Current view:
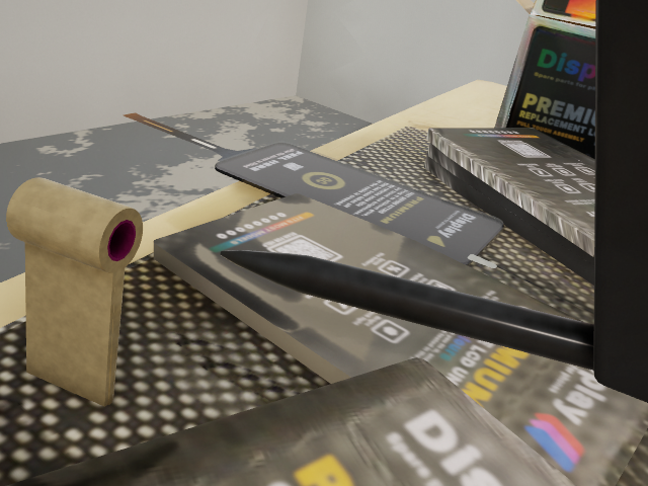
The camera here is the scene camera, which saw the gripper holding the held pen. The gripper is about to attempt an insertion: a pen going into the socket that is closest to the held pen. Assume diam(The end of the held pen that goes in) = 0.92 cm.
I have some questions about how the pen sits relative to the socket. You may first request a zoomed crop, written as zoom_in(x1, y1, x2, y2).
zoom_in(60, 110, 330, 380)
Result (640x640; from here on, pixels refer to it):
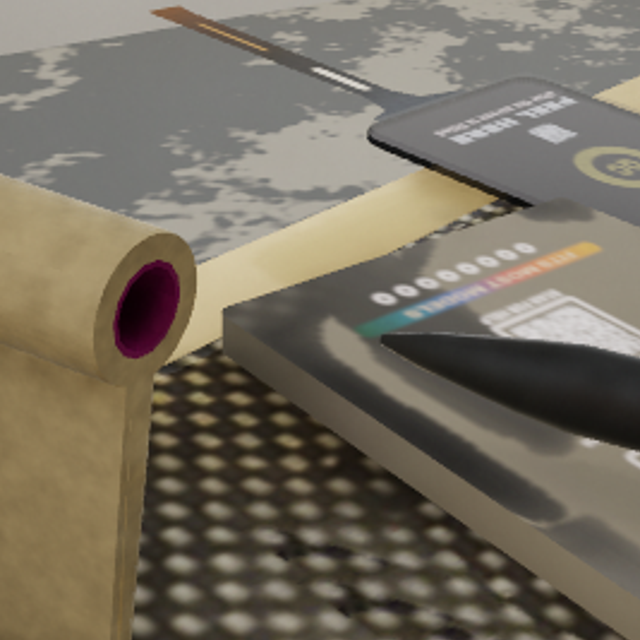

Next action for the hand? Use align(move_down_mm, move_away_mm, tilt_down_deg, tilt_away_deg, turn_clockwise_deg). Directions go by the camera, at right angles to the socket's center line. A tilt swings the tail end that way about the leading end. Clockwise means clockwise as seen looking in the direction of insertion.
align(5.3, 3.3, 4, 4, 0)

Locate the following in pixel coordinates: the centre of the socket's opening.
(147, 309)

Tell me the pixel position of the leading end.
(382, 339)

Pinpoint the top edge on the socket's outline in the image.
(163, 267)

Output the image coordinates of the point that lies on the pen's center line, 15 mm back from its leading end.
(510, 371)

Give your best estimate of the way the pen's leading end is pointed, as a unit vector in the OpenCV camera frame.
[-0.92, -0.21, 0.32]

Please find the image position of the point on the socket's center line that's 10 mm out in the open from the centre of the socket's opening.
(222, 336)

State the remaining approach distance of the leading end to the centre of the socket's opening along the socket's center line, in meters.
0.030 m

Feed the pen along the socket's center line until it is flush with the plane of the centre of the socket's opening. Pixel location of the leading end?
(148, 259)

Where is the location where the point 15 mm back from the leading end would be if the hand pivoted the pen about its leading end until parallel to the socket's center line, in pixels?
(510, 383)
